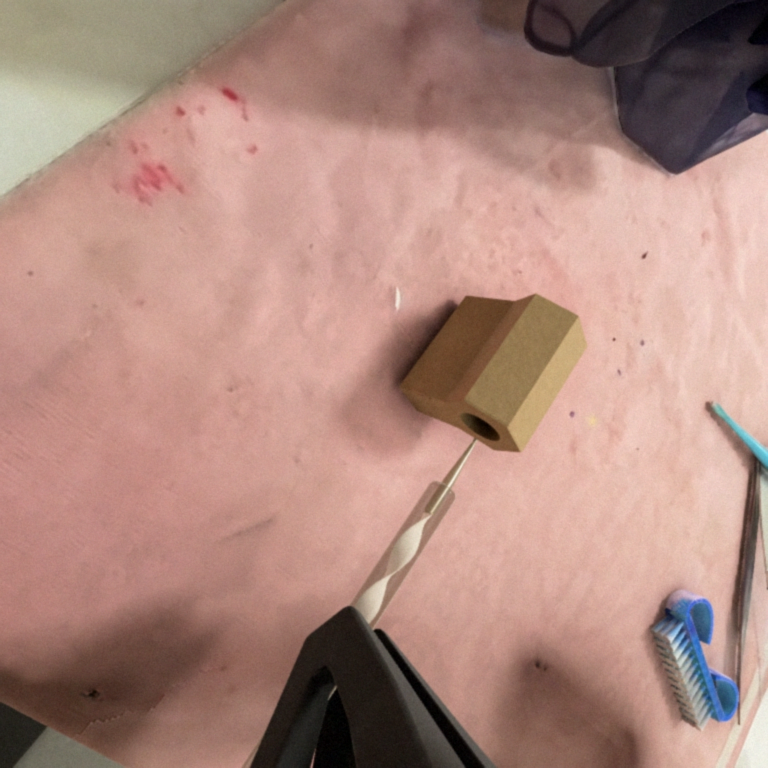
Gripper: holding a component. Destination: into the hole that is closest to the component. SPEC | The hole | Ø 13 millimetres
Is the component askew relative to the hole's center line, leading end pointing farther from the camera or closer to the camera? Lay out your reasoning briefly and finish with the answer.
If it were straight, the component would be seen about 72° from end-on
It's seen about 68° from end-on
Its back end leans 72 - 68 = 4° closer to the camera, so its leading end points farther from the camera
Final answer: farther
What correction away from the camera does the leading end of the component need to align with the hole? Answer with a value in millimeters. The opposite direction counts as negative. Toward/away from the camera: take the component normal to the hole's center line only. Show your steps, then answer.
Leading end at [476, 438], hole at [479, 427]
Gap along the axis ≈ 4.9 mm
Pushed straight in, it lands at [486, 424]
Its miss has a component of 5.8 px closer to the camera
Scale that way ≈ 1.17 px/mm
Offset = 5.8 / 1.17 = 5.0 mm
Final answer: 5.0
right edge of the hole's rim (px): [499, 439]
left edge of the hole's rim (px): [460, 414]
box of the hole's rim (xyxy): [460, 412, 499, 440]
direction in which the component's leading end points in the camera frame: [0.57, -0.74, 0.36]
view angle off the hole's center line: 71°
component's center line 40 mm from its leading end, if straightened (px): [393, 565]
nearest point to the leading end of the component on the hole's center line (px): [470, 440]
